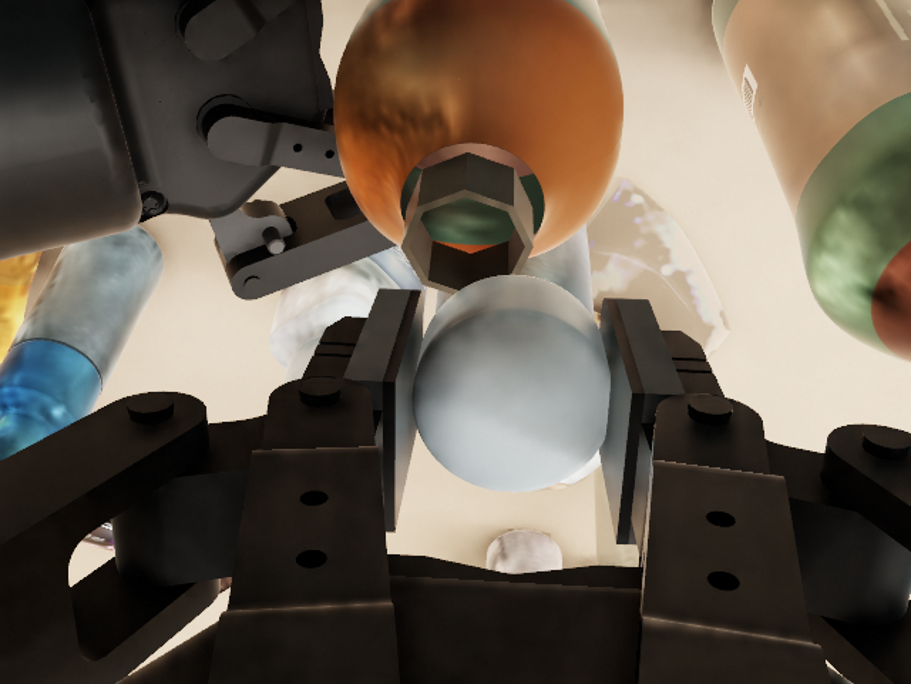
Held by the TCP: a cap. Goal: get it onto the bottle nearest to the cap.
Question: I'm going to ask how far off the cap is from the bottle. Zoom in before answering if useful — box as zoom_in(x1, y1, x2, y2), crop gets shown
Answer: zoom_in(290, 130, 670, 510)
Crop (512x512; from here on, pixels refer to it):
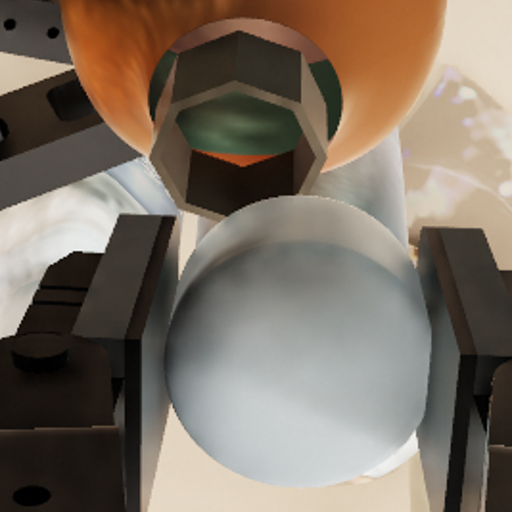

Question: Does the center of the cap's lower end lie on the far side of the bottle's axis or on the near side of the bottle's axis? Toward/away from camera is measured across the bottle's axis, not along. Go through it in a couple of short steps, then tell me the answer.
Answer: Leading end at (299, 310), bottle at (237, 158)
Gap along the axis ≈ 30.2 mm
Pushed straight on, it lands at (299, 166)
Its miss has a component of 6.2 px to the far side
Scale that way ≈ 6.08 px/mm
Offset = 6.2 / 6.08 = 1.0 mm
So: far side

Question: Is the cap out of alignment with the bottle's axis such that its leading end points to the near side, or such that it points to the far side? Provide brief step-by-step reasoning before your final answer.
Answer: If it were straight, the cap would be seen about 41° from end-on
It's seen about 23° from end-on
Its back end leans 41 - 23 = 18° to the near side, so its leading end points to the far side
So: far side

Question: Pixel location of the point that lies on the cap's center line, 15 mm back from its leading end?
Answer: (299, 364)

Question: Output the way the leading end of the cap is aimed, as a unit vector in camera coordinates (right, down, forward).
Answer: [0.05, -0.38, 0.92]

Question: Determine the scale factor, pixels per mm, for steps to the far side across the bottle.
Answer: 6.1

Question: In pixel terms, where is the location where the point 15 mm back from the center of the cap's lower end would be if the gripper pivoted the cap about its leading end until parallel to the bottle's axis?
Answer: (298, 398)
